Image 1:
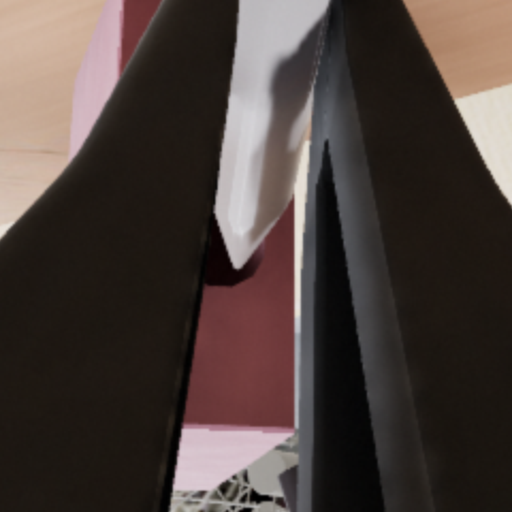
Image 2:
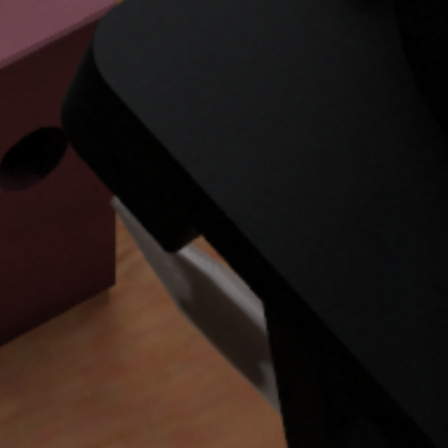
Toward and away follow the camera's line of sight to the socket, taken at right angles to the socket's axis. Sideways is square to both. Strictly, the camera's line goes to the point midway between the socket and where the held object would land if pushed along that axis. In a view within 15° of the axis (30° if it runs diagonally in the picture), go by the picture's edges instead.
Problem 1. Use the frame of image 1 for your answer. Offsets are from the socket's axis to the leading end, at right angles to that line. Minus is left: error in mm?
-1 mm
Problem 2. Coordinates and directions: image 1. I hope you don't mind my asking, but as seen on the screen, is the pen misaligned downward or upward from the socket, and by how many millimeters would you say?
Downward, 7 mm
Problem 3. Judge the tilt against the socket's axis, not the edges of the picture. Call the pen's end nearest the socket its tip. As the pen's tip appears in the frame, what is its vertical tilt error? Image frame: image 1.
Tip tilted down
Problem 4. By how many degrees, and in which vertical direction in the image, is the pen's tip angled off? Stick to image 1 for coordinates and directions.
10° down
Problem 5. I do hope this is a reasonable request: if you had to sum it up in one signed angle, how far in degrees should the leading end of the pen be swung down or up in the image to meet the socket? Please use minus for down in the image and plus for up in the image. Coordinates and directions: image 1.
+10°
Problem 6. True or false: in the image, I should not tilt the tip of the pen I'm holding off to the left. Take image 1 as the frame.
False
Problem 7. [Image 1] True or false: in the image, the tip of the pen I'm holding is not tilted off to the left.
True
